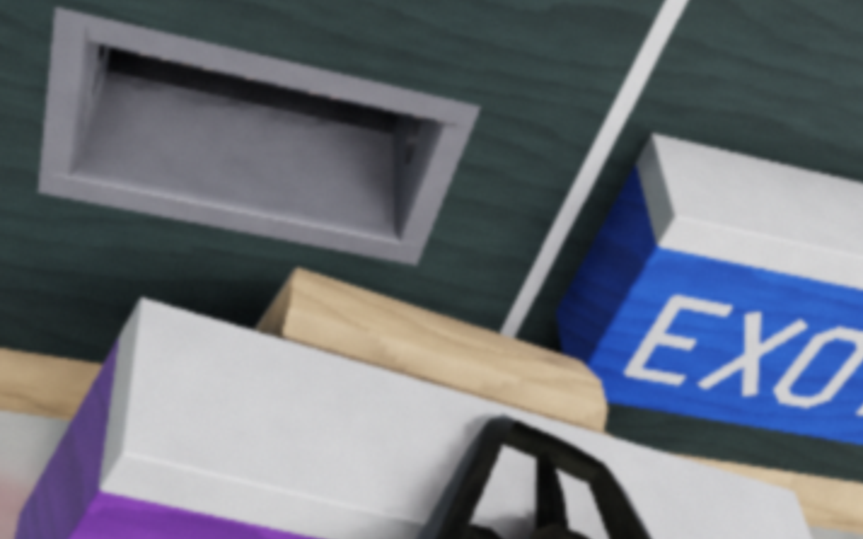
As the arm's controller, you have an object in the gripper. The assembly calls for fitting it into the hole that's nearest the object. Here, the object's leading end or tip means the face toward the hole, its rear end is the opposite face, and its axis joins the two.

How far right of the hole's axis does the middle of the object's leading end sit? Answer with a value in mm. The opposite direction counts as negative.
19.9

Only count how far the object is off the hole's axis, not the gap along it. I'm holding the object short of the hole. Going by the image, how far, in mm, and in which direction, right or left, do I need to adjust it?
19.9 mm, left

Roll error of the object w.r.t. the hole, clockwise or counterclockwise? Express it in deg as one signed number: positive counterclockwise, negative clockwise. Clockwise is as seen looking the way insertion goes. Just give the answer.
-13

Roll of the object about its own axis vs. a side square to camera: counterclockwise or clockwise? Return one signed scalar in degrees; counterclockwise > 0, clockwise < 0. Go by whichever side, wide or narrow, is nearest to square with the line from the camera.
-33

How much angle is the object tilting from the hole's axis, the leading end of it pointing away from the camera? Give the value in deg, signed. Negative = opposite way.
0

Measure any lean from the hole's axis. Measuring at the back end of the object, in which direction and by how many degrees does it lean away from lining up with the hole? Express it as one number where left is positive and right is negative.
-3°

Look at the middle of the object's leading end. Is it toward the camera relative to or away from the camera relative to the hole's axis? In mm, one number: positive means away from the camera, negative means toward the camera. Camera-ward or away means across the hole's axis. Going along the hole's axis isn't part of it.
8.9

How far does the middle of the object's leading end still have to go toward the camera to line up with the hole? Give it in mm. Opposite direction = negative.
8.9
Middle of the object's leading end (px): (414, 356)
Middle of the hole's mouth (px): (255, 149)
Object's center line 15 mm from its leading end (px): (425, 461)
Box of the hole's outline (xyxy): [73, 43, 440, 239]
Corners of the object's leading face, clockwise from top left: (293, 261), (586, 358), (513, 434), (232, 354)
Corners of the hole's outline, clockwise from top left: (89, 43), (440, 123), (396, 239), (73, 175)
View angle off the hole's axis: 39 degrees
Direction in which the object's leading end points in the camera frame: [-0.12, -0.70, 0.70]
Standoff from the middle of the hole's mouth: 25.7 mm
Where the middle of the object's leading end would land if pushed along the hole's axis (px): (409, 210)
